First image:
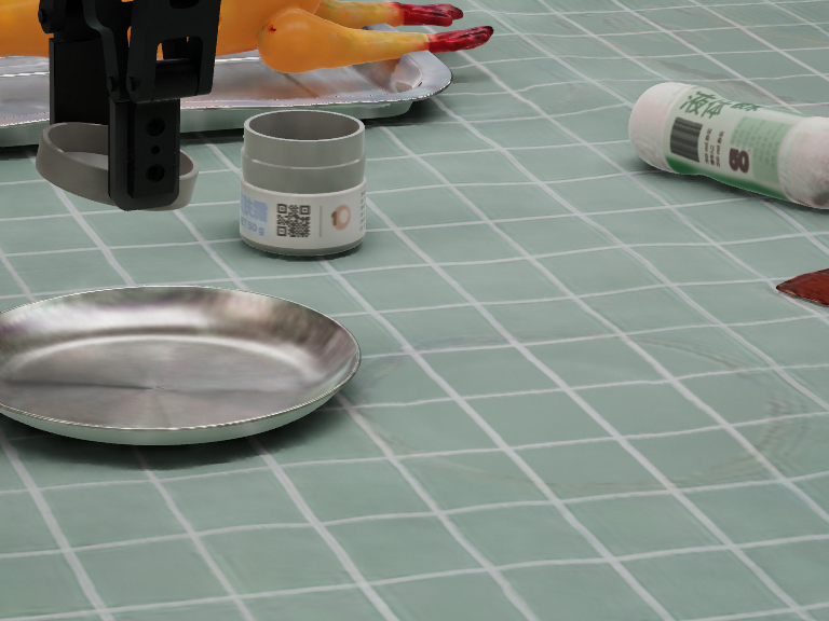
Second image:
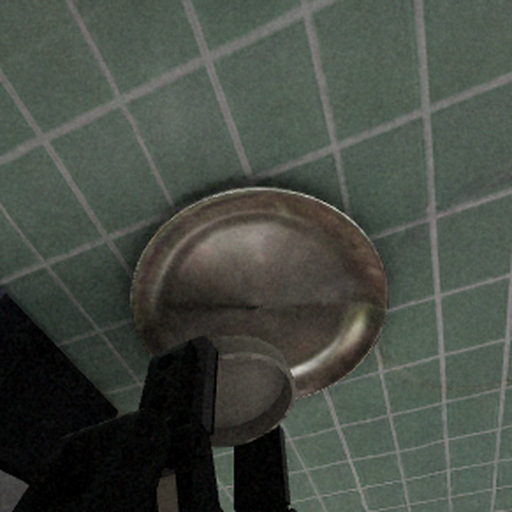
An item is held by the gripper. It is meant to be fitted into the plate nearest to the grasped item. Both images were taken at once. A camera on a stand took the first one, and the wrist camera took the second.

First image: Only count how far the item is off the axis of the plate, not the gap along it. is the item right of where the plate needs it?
no

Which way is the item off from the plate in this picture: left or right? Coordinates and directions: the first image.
left

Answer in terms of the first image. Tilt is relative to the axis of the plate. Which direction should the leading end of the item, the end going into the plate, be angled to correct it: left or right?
right

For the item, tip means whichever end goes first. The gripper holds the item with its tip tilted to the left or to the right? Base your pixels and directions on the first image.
The tip is tilted to the left.

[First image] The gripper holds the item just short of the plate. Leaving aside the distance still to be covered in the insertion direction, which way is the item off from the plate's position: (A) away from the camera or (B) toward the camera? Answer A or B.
A

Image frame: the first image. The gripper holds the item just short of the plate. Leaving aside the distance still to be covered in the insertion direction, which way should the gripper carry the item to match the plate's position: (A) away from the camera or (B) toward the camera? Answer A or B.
B

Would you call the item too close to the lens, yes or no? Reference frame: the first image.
No
